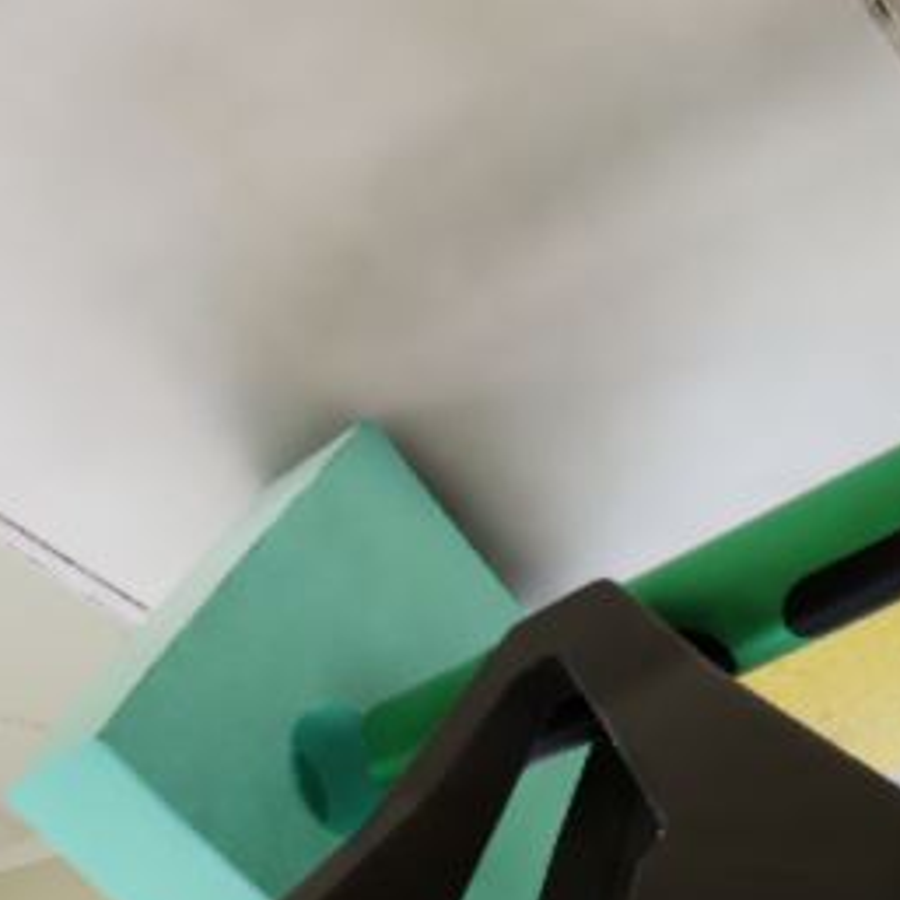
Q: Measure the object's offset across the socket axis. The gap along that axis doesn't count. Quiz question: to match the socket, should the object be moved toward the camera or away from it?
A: Toward it
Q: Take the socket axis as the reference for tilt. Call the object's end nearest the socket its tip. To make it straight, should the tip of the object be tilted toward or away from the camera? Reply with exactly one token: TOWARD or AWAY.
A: AWAY
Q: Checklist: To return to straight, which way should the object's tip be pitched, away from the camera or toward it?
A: The tip should be pitched 6° away from the camera.
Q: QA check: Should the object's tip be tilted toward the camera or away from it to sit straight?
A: The tip should be tilted 6° away from the camera.
